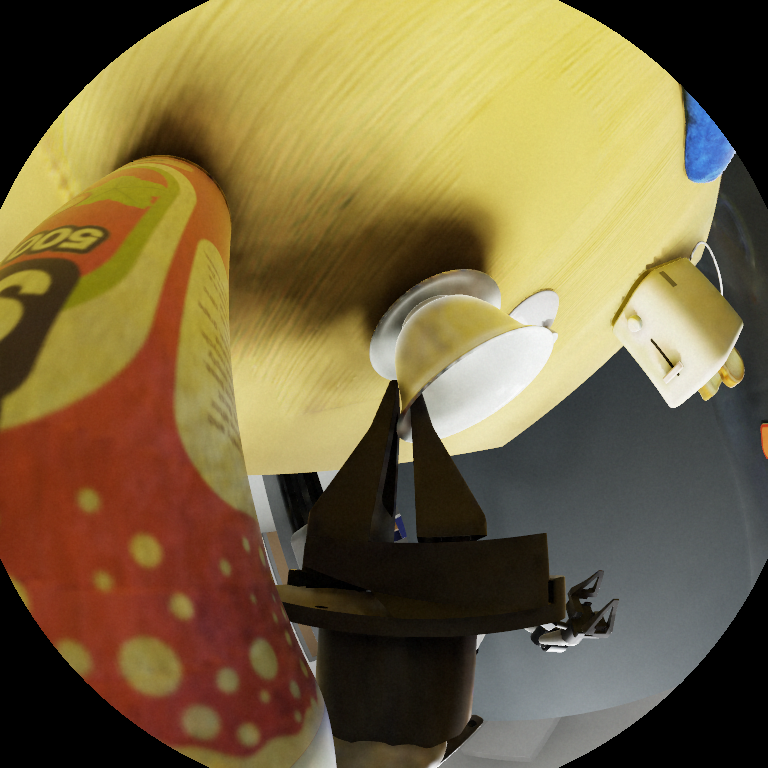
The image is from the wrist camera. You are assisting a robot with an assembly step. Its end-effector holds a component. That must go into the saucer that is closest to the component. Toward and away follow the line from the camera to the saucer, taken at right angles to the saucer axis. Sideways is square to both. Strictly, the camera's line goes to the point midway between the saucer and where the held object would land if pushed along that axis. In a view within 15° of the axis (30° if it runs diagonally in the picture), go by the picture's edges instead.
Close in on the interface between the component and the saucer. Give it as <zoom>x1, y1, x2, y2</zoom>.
<zoom>260, 230, 520, 490</zoom>
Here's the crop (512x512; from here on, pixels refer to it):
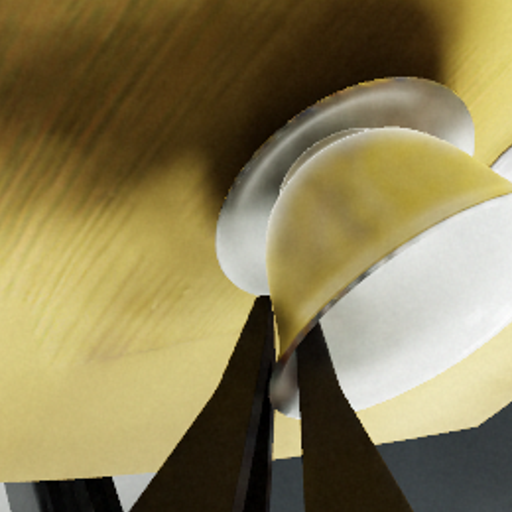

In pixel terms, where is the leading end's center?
[336, 177]

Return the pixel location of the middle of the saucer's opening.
[356, 203]

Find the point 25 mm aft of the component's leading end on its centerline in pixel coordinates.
[381, 241]

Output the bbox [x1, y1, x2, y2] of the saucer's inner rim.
[228, 89, 467, 292]

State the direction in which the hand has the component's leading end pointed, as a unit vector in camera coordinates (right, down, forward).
[-0.38, -0.78, 0.50]

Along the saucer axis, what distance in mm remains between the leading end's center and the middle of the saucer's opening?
0.5 mm

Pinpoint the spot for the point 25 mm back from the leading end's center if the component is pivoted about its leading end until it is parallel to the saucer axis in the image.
[381, 240]

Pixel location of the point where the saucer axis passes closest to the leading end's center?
[357, 204]

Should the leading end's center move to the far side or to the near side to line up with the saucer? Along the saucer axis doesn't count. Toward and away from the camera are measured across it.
Far side

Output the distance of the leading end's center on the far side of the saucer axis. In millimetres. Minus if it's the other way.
-17.5

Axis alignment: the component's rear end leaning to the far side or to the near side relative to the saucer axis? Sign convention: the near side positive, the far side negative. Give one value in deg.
-1
